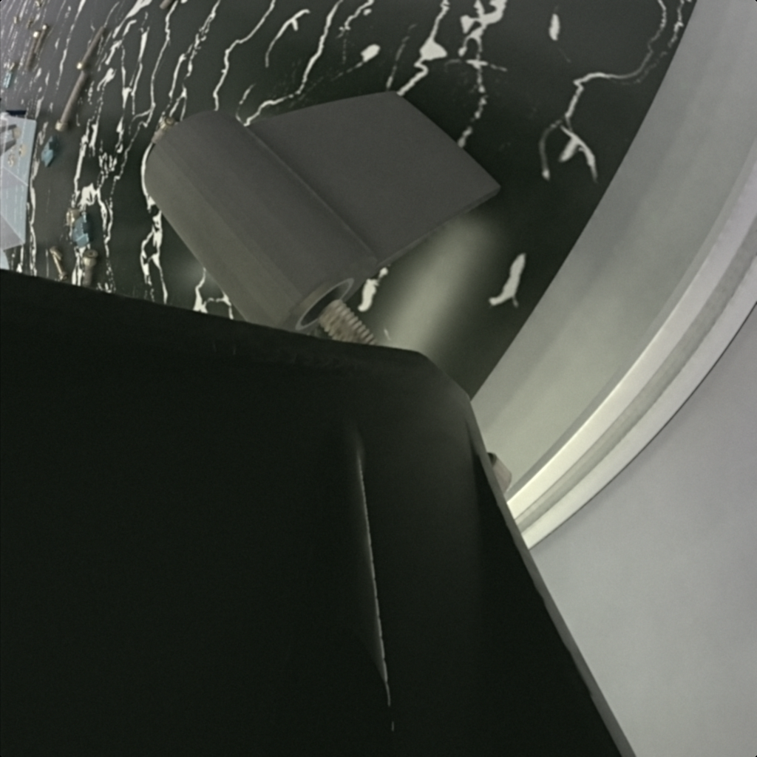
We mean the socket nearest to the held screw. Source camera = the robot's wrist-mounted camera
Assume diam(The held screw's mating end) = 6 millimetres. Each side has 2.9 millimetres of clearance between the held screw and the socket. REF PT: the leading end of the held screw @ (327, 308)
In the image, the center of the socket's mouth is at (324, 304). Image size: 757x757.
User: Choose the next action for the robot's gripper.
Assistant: It's lined up and straight, so guide it straight in.
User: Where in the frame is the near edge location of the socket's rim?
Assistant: (320, 299)
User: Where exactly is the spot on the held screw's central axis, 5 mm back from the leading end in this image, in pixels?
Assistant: (346, 329)
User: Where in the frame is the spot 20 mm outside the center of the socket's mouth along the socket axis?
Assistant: (397, 387)
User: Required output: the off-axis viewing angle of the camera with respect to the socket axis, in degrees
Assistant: 78°
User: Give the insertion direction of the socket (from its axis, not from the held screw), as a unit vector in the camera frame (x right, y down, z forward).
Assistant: [-0.66, -0.75, -0.04]
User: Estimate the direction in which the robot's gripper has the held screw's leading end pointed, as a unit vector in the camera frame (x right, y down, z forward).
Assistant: [-0.67, -0.74, -0.05]
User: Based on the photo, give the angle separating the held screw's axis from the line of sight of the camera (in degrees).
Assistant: 80°
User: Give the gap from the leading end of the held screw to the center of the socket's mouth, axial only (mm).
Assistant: 1 mm
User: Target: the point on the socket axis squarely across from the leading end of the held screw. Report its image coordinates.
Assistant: (329, 309)
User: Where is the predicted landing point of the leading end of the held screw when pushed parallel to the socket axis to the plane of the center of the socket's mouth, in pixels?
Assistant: (323, 303)
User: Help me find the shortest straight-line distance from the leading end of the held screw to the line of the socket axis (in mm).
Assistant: 2 mm
